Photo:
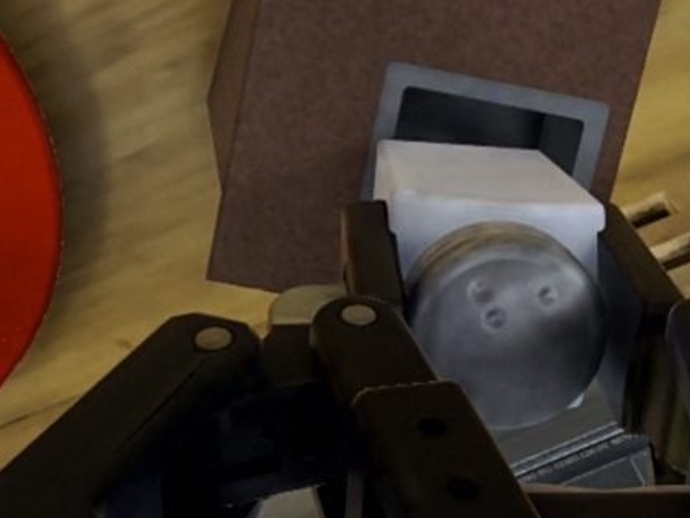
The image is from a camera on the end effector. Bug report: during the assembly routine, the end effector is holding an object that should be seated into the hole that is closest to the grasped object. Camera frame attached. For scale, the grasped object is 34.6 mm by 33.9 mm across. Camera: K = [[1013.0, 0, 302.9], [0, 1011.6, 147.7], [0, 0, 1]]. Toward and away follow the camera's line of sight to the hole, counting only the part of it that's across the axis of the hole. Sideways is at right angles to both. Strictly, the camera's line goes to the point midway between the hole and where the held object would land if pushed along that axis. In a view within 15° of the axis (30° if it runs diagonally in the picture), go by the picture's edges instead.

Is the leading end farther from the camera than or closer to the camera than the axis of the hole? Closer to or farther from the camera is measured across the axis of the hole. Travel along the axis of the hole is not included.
farther

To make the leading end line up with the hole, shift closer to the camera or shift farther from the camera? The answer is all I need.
closer

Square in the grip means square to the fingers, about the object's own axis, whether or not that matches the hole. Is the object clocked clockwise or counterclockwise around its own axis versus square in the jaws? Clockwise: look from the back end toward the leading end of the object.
clockwise

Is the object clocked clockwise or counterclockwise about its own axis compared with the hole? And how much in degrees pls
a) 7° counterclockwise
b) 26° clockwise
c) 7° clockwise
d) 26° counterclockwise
a

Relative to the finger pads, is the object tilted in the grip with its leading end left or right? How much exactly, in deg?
right, 2°

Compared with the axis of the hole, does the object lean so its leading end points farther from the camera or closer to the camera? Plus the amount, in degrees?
0°

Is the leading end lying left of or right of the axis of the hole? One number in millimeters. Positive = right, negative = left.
-7

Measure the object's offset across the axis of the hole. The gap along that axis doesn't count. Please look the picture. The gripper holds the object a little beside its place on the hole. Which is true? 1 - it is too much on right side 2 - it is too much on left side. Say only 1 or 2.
2

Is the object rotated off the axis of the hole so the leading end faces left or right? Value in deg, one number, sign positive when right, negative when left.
0

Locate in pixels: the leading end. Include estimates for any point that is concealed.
[452, 225]

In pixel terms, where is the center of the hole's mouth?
[474, 193]

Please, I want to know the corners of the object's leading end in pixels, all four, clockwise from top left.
[378, 138], [541, 149], [524, 309], [365, 297]

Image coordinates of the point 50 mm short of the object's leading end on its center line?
[487, 300]

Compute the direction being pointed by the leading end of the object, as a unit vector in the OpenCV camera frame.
[0.03, -0.17, 0.98]

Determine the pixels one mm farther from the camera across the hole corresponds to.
4.6

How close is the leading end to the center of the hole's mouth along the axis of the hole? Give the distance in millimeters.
Hard to tell from nearly end-on: about 0 to 6 mm. A look from the side would help.

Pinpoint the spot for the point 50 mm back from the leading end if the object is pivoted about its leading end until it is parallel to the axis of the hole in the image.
[491, 300]

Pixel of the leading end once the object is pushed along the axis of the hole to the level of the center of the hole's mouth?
[450, 222]
